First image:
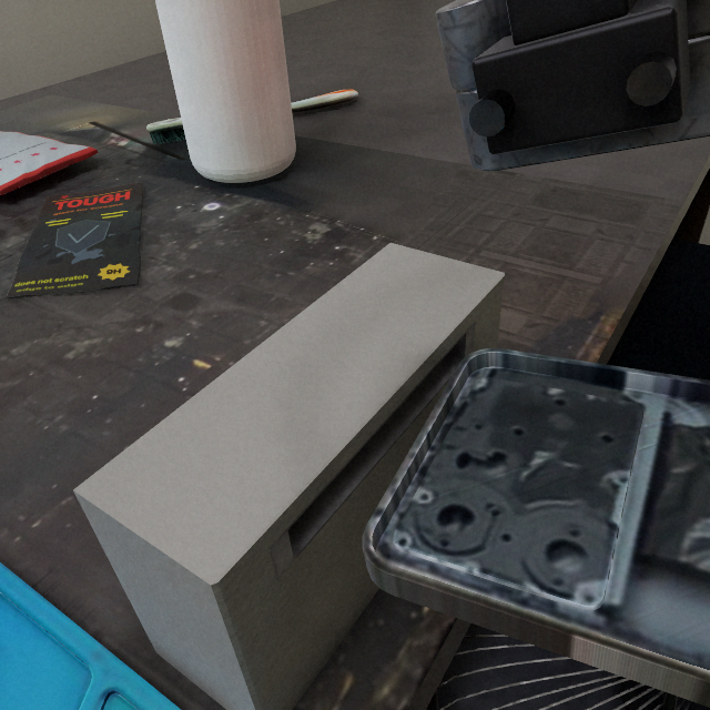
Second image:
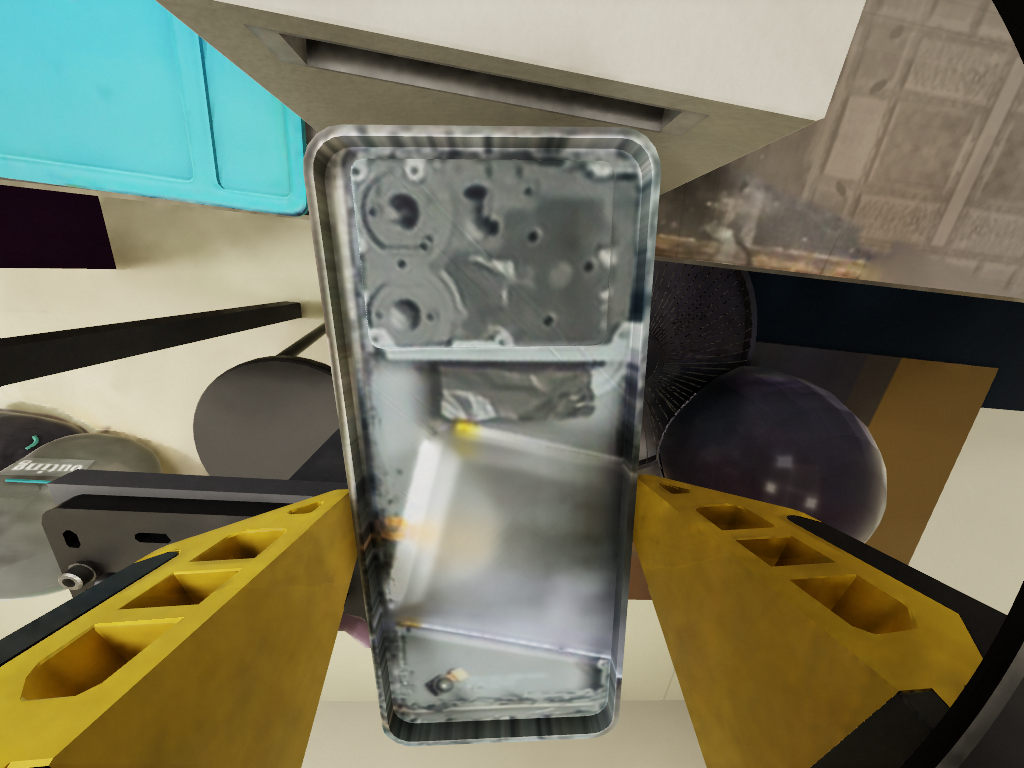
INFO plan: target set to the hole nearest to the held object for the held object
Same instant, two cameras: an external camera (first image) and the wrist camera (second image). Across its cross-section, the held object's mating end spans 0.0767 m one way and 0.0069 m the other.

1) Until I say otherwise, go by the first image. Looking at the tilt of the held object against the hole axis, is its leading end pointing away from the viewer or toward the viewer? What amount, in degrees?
toward, 1°
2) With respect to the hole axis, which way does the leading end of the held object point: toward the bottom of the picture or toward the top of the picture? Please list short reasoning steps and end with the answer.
Leading end at (420, 442)
50 mm back along its center line: (643, 495)
If it were straight, that would be at (632, 534)
The difference has a component of 41.0 px toward the top of the picture
At about 4.85 px/mm, that's 41.0 / 4.85 = 8.5 mm
Its rear end leans asin(8.5 / 50) = 10° that way, so its leading end points toward the bottom of the picture
=> down
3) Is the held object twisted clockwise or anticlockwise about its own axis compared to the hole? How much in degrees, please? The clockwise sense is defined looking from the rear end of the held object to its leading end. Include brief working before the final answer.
Across its leading end, its midline runs from (358, 552) to (466, 362)
Matched to the hole, that would run from (358, 551) to (466, 362)
So it's rolled about 0°
=> 0°
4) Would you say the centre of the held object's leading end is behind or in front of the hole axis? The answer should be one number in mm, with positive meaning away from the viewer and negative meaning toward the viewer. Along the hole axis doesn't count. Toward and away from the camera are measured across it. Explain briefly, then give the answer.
The first image: leading end at (420, 442), hole at (392, 430)
The second image: leading end at (486, 133), hole at (491, 88)
Let g be the gap along the axis, d the offset away from the first image's camera, and s the offset downward in the first image
s ≈ 0.0 mm
In the first image it looks 7.6 mm out along the axis: 0.92 g + 0.39 d = 7.6
In the second image it looks -0.2 mm across the axis (right is positive): 0.68 d - 0.73 s = -0.2
Solving: g = 8.4 mm, d = -0.3 mm
=> -0.3
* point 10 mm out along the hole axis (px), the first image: (427, 445)
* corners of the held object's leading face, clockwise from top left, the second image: (318, 123), (645, 127), (632, 143), (334, 139)
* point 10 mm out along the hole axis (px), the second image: (486, 143)
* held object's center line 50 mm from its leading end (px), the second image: (492, 360)
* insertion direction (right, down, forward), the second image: [0.13, -0.94, -0.31]
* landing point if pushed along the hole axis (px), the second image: (490, 87)
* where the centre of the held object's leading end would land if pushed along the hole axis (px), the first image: (391, 430)
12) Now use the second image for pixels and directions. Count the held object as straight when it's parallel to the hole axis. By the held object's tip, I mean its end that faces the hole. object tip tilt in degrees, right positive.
-8
